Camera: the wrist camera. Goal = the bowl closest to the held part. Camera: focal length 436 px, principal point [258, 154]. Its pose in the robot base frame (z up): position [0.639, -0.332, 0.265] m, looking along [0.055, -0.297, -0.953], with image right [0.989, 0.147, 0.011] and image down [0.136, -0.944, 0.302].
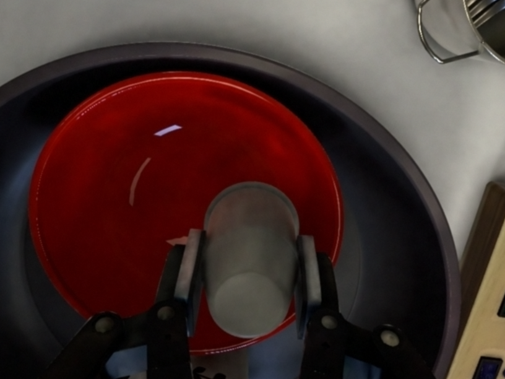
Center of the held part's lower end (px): [251, 225]
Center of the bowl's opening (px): [187, 229]
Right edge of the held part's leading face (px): [297, 233]
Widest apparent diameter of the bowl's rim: 298 px
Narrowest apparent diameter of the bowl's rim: 266 px
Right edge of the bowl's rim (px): [331, 251]
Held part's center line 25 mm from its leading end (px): [250, 247]
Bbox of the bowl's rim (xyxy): [38, 82, 333, 350]
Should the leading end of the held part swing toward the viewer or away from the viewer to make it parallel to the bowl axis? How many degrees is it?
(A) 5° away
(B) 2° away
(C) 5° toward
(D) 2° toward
C
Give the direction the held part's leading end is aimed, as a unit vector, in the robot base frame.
[0.03, -0.08, -1.00]
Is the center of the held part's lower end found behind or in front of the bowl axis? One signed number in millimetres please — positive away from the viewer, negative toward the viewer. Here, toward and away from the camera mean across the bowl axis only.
-12
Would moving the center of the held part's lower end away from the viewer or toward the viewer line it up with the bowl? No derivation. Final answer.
Away
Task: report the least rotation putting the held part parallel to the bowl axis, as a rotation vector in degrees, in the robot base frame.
[5, 1, 0]
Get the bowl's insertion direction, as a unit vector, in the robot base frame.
[0.00, 0.00, -1.00]
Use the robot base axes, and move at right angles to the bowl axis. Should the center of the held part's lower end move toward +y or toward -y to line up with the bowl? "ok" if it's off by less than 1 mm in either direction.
-y
